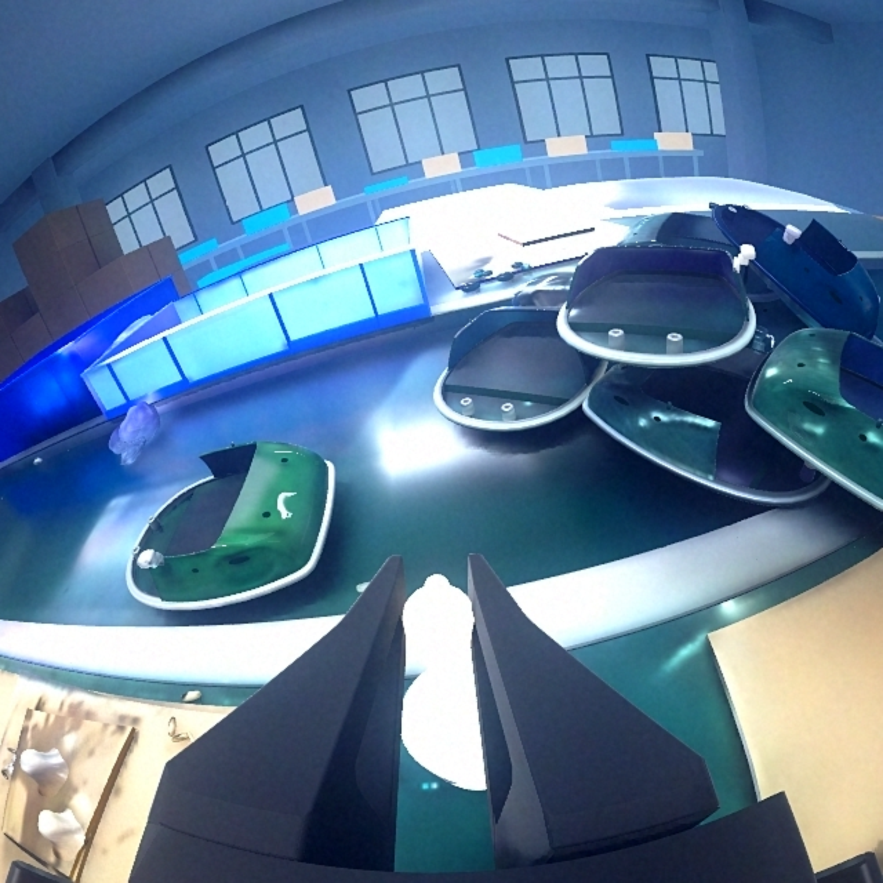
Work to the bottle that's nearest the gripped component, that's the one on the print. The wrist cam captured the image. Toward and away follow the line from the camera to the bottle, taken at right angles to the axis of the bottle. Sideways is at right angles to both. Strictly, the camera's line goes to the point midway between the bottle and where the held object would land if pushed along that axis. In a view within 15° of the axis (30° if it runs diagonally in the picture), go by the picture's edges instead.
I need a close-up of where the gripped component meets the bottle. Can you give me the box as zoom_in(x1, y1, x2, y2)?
zoom_in(300, 520, 560, 780)
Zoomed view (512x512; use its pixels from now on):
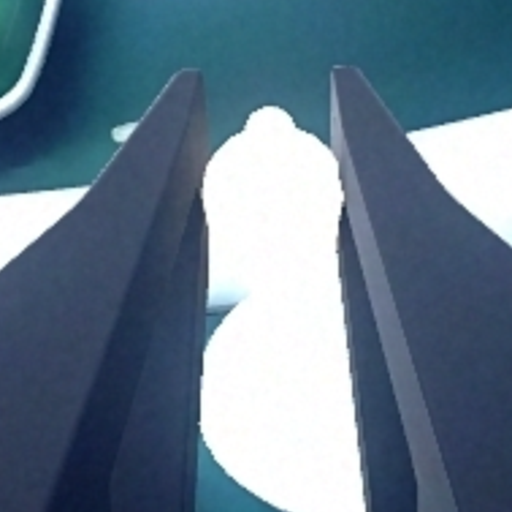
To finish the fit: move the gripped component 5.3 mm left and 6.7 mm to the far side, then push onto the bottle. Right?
No. That move goes the wrong way. Tilt the gripped component's rear end 5° left and 13° to the far side, pivoting on its lower end. Shift the gripped component 5.3 mm left and 6.7 mm to the near side. Then slide it straight on.
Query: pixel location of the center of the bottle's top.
[291, 336]
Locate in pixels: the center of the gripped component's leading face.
[274, 233]
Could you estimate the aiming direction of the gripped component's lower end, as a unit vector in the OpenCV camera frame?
[0.03, 0.69, 0.72]
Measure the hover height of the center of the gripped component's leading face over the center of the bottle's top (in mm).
18.3
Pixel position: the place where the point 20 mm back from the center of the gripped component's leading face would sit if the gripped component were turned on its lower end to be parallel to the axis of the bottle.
[235, 157]
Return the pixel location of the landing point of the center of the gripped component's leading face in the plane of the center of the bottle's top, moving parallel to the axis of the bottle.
[302, 285]
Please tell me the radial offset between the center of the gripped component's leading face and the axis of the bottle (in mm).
8.5
